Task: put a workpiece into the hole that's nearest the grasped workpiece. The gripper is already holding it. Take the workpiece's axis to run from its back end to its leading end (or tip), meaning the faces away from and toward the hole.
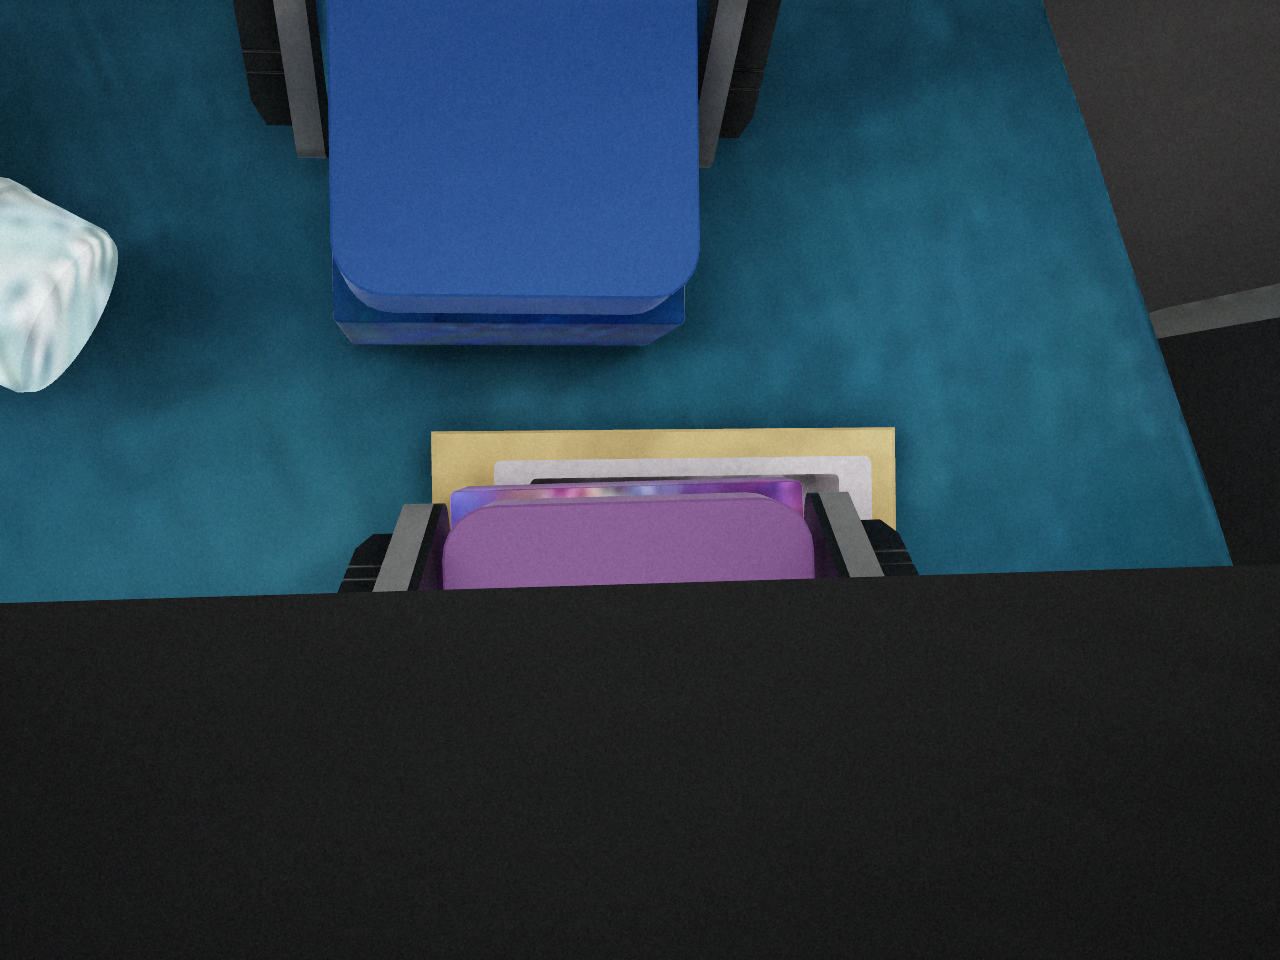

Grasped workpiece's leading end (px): [628, 563]
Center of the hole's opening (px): [689, 557]
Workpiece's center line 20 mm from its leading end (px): [628, 574]
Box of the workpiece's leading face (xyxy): [462, 476, 792, 649]
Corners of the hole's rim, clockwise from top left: [529, 478], [839, 473], [841, 631], [532, 644]
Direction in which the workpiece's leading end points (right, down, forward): [-0.01, -0.03, 1.00]
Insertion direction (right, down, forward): [-0.17, -0.01, 0.99]
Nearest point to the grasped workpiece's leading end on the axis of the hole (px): [697, 560]
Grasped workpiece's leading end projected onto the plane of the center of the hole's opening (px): [622, 559]
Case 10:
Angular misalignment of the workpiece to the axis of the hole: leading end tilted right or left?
Right
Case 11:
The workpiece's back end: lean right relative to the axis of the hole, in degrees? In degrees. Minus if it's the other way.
-9.0
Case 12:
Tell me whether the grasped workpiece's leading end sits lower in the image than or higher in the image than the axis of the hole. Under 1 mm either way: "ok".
ok
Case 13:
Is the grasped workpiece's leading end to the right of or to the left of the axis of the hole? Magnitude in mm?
14 mm left
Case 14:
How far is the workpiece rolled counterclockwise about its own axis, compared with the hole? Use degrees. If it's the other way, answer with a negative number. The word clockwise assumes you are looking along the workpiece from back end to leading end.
0.9
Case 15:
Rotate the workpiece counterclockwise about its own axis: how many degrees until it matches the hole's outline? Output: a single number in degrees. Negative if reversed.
-0.9
